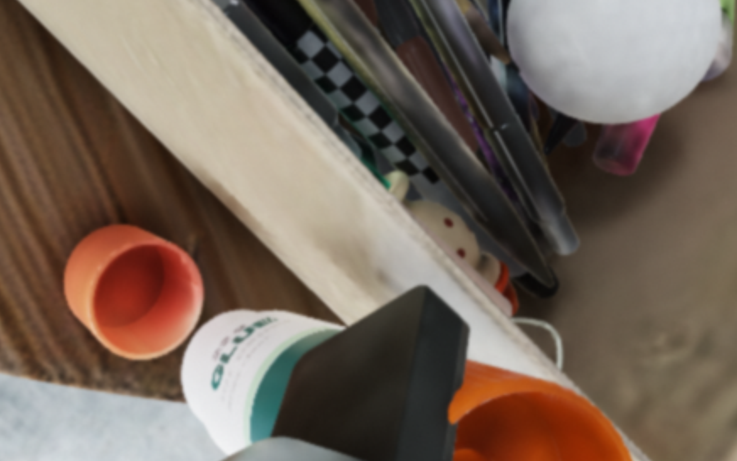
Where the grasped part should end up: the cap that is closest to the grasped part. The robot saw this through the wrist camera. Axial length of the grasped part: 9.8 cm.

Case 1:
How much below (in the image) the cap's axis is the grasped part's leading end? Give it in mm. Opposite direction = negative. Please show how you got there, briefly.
Leading end at [241, 372], cap at [147, 299]
Gap along the axis ≈ 32.1 mm
Pushed straight in, it lands at [184, 331]
Its miss has a component of 35.4 px toward the bottom of the picture
Scale that way ≈ 4.52 px/mm
Offset = 35.4 / 4.52 = 7.8 mm
Answer: 7.8
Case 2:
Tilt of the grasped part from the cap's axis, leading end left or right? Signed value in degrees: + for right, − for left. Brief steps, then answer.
Leading end at [241, 372]
20 mm back along its center line: [273, 389]
If it were straight, that would be at [287, 405]
The difference has a component of 12.7 px left
At about 5.33 px/mm, that's 12.7 / 5.33 = 2.4 mm
Its tail end leans asin(2.4 / 20) = 7° that way, so its leading end points right
Answer: 7
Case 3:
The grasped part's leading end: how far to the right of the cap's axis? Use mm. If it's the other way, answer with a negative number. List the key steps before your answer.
Leading end at [241, 372], cap at [147, 299]
Gap along the axis ≈ 32.1 mm
Pushed straight in, it lands at [184, 331]
Its miss has a component of 37.3 px right
Scale that way ≈ 4.35 px/mm
Offset = 37.3 / 4.35 = 8.6 mm
Answer: 8.6
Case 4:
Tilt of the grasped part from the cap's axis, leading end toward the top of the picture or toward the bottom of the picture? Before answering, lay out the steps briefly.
Leading end at [241, 372]
20 mm back along its center line: [273, 389]
If it were straight, that would be at [287, 405]
The difference has a component of 17.3 px toward the top of the picture
At about 5.77 px/mm, that's 17.3 / 5.77 = 3.0 mm
Its tail end leans asin(3.0 / 20) = 9° that way, so its leading end points toward the bottom of the picture
Answer: Down
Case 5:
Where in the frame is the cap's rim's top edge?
[147, 244]
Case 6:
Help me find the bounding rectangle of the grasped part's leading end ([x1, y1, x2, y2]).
[181, 310, 299, 435]
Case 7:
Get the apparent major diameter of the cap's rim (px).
113
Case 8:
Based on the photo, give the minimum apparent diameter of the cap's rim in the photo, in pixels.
101
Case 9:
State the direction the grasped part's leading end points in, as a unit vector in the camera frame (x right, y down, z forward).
[-0.26, 0.12, 0.96]
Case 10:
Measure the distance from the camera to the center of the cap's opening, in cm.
21.8 cm
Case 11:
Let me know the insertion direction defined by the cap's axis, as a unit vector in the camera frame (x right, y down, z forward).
[-0.38, -0.03, 0.93]
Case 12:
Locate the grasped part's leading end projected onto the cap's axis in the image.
[199, 336]
